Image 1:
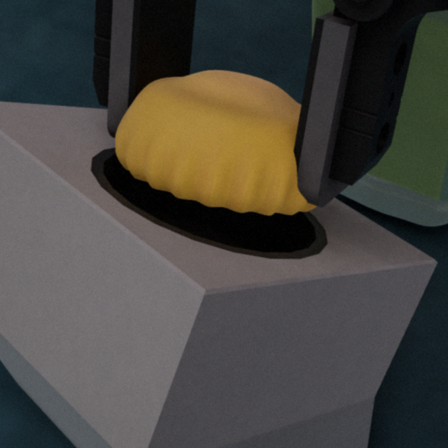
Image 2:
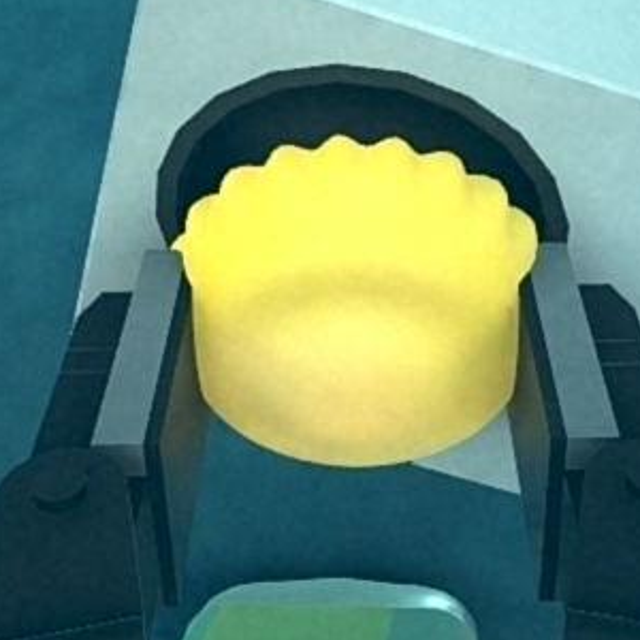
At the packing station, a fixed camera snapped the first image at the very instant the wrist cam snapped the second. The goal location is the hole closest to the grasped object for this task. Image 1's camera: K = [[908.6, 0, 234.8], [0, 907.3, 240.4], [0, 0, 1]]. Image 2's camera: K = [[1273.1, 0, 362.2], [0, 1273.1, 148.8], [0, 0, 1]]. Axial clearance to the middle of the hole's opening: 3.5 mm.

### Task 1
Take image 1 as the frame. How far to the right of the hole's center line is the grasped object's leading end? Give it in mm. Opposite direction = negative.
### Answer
0.5
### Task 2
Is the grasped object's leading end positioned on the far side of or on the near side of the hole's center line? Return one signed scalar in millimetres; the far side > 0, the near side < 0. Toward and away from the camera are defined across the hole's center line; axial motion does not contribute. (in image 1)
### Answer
2.0
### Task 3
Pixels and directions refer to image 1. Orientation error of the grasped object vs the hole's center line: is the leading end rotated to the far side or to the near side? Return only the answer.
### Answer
Near side
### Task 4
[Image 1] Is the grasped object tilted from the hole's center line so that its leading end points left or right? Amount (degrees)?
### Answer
7° right
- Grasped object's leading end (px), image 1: (219, 181)
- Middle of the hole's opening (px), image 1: (211, 198)
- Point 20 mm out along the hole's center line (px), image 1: (242, 111)
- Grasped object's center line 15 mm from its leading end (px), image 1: (234, 113)
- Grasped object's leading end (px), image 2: (357, 263)
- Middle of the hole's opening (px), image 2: (358, 232)
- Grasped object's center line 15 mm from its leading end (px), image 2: (357, 354)
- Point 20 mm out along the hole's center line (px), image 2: (335, 351)
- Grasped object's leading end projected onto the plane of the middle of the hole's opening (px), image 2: (361, 243)
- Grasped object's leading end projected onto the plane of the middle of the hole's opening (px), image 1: (214, 196)
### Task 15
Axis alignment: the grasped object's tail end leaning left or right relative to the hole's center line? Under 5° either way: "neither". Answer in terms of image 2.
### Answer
Right
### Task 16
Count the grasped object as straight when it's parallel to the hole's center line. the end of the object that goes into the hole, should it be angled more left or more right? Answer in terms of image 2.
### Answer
right
